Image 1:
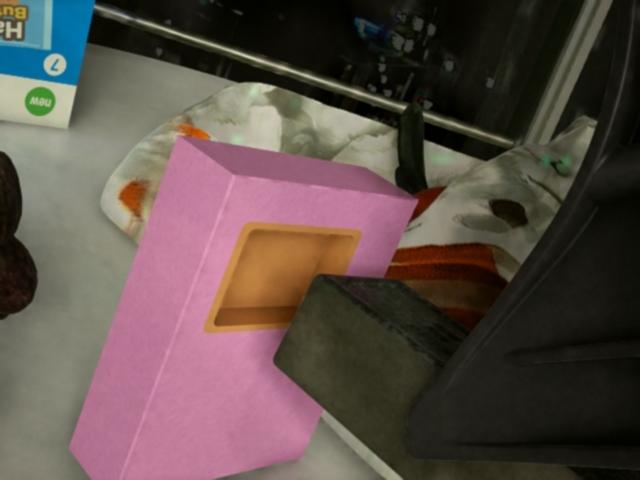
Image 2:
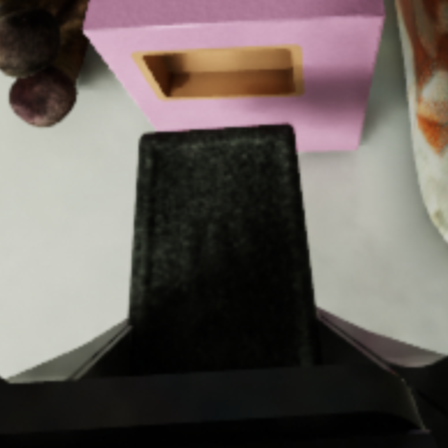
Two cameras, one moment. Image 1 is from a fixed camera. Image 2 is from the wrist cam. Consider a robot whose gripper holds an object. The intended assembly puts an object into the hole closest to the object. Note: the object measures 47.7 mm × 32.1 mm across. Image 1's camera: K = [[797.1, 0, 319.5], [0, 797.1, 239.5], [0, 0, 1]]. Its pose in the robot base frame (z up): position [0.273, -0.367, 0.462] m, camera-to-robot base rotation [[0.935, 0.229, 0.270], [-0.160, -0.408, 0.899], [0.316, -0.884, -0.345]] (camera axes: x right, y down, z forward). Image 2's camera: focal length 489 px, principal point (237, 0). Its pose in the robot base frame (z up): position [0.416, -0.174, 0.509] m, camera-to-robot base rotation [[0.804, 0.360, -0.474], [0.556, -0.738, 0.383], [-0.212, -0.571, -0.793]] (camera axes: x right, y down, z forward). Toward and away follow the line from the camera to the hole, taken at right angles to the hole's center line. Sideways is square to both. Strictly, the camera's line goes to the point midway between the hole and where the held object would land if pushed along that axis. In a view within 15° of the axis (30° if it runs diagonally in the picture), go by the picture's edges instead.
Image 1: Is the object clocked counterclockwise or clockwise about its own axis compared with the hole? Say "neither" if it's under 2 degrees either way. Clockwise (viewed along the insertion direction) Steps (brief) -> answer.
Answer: Across its leading end, its midline runs from (314, 358) to (359, 274)
Matched to the hole, that would run from (316, 358) to (356, 274)
So it's rolled about 5° clockwise
=> clockwise
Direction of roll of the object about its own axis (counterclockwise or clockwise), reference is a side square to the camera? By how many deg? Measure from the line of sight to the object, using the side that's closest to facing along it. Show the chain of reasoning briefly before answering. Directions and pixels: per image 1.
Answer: Across its leading end, its midline runs from (314, 358) to (359, 274)
Square to the camera, that would run from (305, 356) to (367, 277)
So it's rolled about 20° counterclockwise
=> 20 degrees counterclockwise
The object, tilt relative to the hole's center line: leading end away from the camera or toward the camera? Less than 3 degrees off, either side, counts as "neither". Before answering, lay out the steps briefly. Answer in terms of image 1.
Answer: Leading end at (336, 316)
50 mm back along its center line: (458, 413)
If it were straight, that would be at (454, 411)
The difference has a component of 5.3 px away from the camera
At about 1.39 px/mm, that's 5.3 / 1.39 = 3.8 mm
Its rear end leans asin(3.8 / 50) = 4° that way, so its leading end points toward the camera
=> toward
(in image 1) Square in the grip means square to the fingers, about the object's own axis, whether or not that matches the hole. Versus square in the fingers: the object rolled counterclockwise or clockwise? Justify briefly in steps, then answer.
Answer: Across its leading end, its midline runs from (314, 358) to (359, 274)
Square in the fingers, that would run from (312, 358) to (361, 274)
So it's rolled about 4° counterclockwise
=> counterclockwise
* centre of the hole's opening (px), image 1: (287, 278)
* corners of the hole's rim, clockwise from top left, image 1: (250, 228), (355, 235), (318, 321), (211, 326)
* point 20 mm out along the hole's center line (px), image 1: (326, 309)
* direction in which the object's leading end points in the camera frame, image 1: [-0.68, -0.49, 0.54]
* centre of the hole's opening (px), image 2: (222, 75)
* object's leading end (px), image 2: (219, 142)
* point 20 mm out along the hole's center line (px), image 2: (220, 129)
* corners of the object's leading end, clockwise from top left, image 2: (138, 130), (293, 120), (289, 152), (157, 160)
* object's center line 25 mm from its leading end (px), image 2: (222, 224)
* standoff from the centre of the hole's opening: 24.6 mm
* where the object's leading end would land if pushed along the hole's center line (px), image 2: (222, 75)
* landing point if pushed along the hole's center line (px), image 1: (288, 278)
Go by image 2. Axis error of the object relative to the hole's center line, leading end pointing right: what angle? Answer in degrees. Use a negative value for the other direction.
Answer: -4
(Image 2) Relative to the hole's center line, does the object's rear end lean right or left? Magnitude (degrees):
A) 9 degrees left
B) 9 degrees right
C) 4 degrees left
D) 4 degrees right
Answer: D
